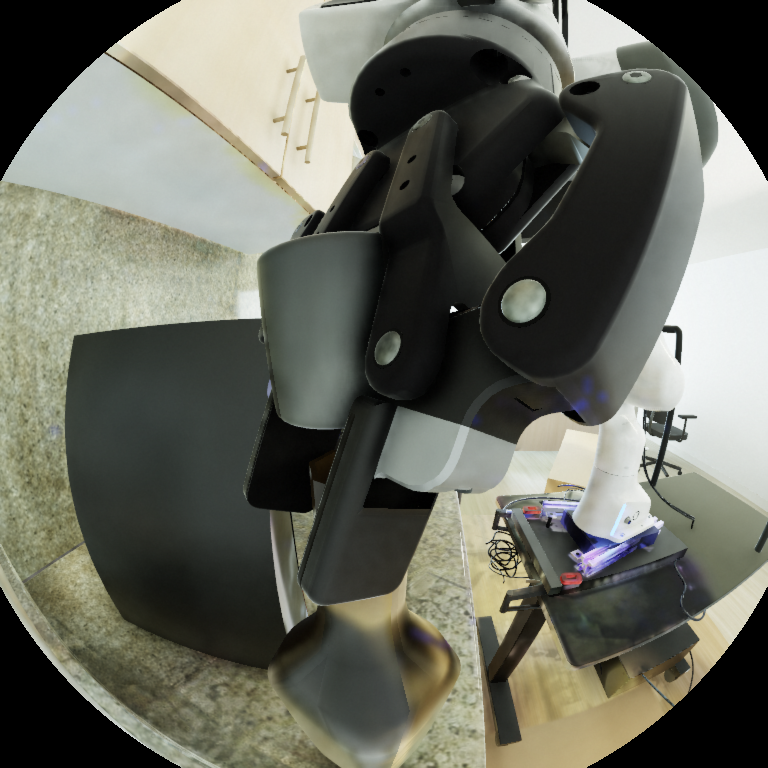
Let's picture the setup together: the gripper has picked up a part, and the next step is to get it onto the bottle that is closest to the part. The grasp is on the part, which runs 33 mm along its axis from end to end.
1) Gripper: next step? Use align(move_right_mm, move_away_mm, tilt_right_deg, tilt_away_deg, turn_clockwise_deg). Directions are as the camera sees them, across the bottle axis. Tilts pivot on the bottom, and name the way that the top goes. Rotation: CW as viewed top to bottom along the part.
align(2.5, 3.6, 7, 4, 0)
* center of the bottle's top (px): [359, 466]
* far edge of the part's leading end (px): [348, 387]
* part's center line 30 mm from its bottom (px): [332, 264]
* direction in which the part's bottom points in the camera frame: [0.09, 0.97, 0.24]
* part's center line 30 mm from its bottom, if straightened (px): [350, 265]
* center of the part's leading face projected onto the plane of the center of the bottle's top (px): [348, 472]
